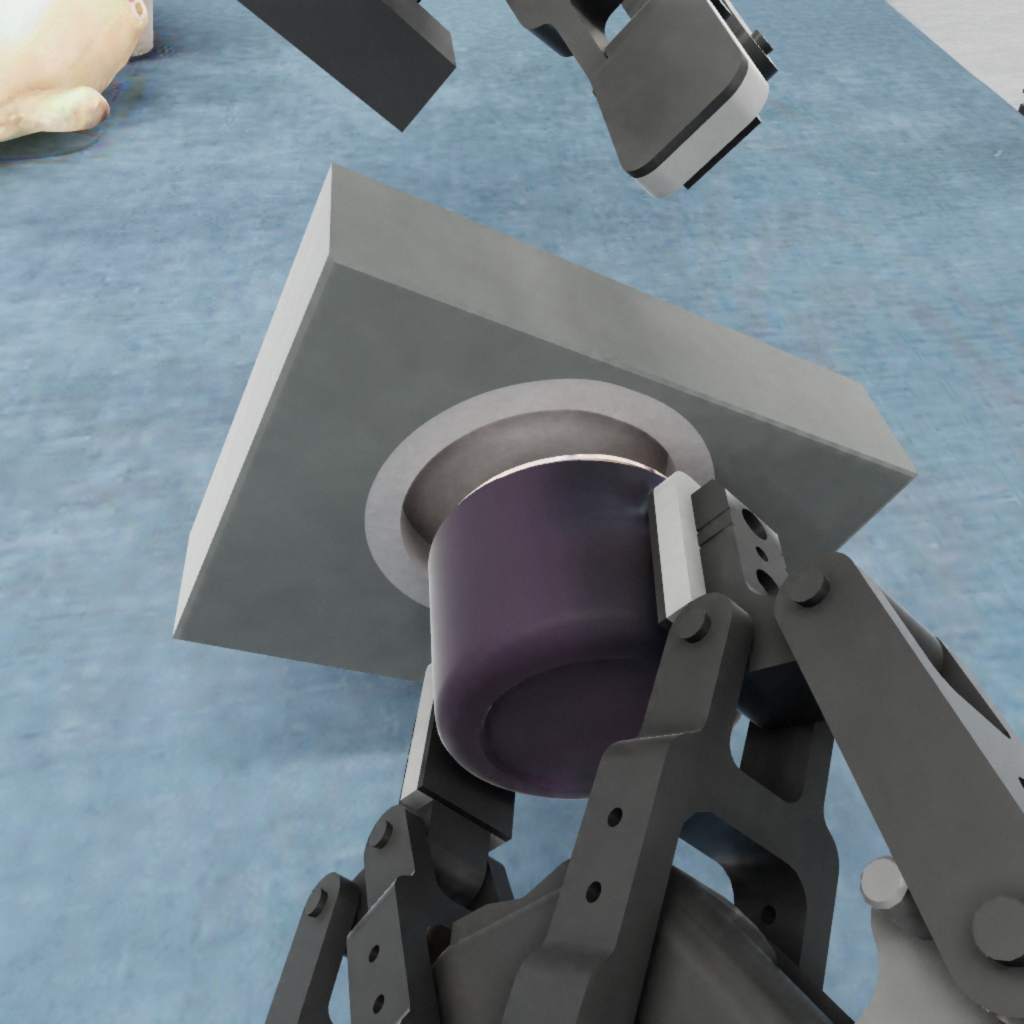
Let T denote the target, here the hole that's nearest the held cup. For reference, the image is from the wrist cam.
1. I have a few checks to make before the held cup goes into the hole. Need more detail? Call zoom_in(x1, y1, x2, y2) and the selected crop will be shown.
zoom_in(250, 340, 840, 930)
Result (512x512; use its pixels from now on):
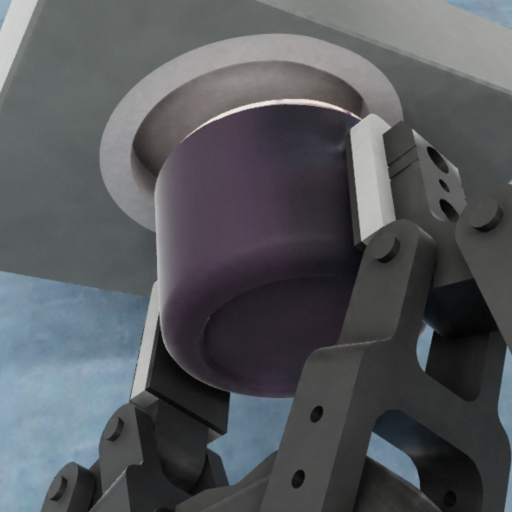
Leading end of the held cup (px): (276, 186)
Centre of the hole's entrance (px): (253, 154)
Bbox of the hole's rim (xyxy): [131, 60, 373, 230]
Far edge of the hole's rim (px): (269, 227)
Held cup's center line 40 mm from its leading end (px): (299, 326)
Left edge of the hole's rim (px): (134, 180)
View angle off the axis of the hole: 47°
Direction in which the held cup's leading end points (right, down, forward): [-0.07, -0.69, 0.72]
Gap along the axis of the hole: 9.0 mm
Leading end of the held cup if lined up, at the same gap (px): (258, 181)
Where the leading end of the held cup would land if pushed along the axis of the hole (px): (270, 159)

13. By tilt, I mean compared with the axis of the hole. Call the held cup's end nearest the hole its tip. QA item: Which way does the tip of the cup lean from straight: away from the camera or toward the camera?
The tip leans 3° away from the camera.

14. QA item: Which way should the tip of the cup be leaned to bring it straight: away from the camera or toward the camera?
The tip should be leaned 3° toward the camera.

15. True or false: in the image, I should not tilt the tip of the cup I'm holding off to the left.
False

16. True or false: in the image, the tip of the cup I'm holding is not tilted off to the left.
True

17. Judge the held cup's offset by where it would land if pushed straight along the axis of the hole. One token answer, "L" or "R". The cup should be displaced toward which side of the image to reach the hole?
L

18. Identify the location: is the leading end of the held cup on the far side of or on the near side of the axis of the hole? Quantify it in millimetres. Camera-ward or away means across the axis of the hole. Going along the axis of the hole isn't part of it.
Far side, 3.2 mm

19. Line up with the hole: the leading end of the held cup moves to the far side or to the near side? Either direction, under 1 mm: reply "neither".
Near side
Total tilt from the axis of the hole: 4°
